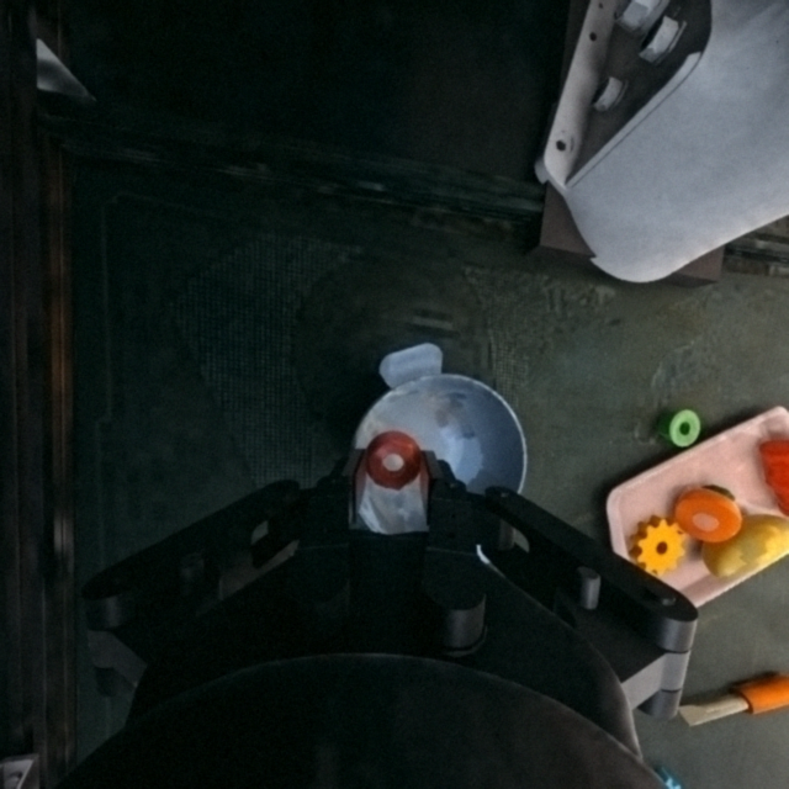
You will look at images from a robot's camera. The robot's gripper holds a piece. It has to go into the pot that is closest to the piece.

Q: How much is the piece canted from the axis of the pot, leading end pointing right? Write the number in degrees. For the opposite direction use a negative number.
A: 10
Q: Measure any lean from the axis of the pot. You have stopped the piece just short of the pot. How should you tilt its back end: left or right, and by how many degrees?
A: Right, 10°
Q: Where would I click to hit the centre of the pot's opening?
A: [442, 466]
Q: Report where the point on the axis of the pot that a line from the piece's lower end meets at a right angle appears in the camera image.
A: [447, 471]
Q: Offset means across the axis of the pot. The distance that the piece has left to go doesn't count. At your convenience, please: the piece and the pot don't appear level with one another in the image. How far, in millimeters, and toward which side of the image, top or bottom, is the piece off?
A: Toward the top, 8.7 mm
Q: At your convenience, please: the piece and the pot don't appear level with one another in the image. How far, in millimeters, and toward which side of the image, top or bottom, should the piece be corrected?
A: Toward the bottom, 8.7 mm
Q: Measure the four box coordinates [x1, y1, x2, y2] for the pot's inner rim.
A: [352, 377, 524, 552]
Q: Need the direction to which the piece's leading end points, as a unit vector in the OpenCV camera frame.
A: [0.01, -0.03, 1.00]
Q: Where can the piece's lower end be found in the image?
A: [393, 459]
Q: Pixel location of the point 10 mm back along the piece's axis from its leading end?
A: [393, 464]
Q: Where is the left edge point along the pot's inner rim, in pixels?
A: [352, 471]
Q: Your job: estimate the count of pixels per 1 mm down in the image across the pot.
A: 1.6
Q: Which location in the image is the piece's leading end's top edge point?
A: [393, 430]
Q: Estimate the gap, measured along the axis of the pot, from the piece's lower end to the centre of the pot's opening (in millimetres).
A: 8.7 mm
